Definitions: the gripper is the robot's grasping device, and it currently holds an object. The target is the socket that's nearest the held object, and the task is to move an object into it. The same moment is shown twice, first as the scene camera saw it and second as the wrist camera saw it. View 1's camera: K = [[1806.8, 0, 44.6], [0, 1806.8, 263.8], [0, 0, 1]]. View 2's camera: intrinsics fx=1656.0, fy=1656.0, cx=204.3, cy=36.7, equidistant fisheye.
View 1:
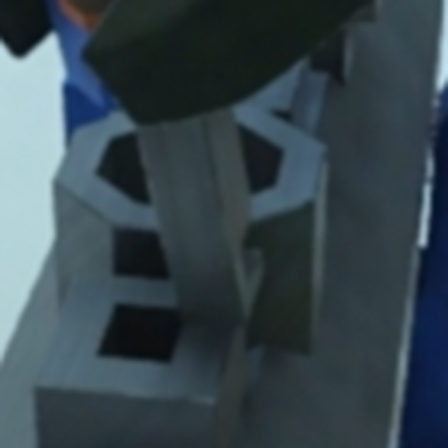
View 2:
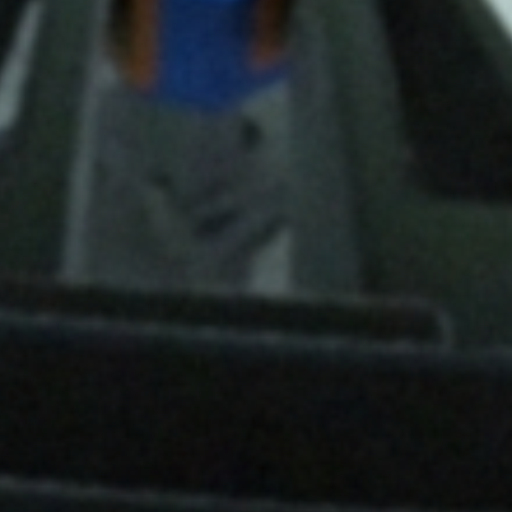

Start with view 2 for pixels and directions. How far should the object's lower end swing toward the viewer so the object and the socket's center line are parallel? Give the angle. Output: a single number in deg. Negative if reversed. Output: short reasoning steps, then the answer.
If it were straight, the object would be seen about 17° from end-on
It's seen about 30° from end-on
Its tail end leans 30 - 17 = 13° away from the viewer, so its lower end points toward the viewer
=> -13
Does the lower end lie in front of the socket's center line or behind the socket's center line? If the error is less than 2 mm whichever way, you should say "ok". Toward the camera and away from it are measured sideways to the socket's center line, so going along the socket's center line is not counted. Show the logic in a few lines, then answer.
View 2: lower end at (183, 189), socket at (212, 122)
View 1: lower end at (223, 297), socket at (142, 332)
Let g be the gap along the axis, d the offset away from view 2's camera, and s the offset to the right in view 2
s ≈ -1.9 mm
In view 2 it looks -6.6 mm out along the axis: 0.34 g + 0.94 d + 0.02 s = -6.6
In view 1 it looks 2.9 mm out along the axis: 0.83 g - 0.32 d + 0.46 s = 2.9
Solving: g = 1.6 mm, d = -7.6 mm
=> in front
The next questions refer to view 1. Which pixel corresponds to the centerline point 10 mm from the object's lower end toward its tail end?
(204, 211)
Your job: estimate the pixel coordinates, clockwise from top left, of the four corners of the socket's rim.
(114, 302), (188, 308), (171, 364), (94, 357)
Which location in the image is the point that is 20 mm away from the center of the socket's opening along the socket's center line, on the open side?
(137, 132)
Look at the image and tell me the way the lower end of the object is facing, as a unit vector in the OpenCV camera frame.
[0.22, 0.75, 0.62]
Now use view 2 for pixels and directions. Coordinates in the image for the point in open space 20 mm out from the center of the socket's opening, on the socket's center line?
(223, 43)
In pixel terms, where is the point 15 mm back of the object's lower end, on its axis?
(190, 102)
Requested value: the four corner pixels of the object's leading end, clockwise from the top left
(133, 171), (188, 143), (233, 207), (179, 236)
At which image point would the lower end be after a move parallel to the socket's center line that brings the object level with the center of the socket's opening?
(183, 194)
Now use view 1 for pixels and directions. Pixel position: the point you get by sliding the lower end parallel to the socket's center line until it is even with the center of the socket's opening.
(222, 313)
